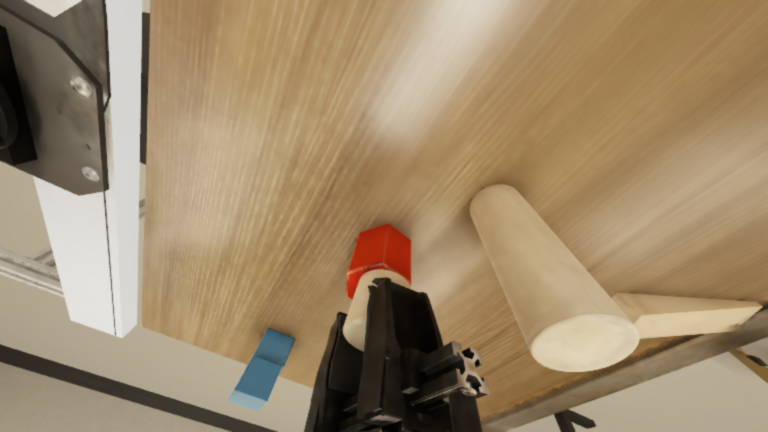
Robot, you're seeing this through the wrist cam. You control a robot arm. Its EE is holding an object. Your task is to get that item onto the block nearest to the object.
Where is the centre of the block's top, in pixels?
(377, 289)

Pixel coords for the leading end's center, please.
(384, 288)

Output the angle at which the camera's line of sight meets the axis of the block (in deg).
49.3

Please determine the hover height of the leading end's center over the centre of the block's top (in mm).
5.8

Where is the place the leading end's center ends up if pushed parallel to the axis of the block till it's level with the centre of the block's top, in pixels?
(385, 280)

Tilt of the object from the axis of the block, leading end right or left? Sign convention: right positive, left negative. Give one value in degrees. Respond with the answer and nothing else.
4.9

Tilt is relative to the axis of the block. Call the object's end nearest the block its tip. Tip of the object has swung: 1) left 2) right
2

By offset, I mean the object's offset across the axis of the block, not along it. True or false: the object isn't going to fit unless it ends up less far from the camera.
False

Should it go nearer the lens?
No
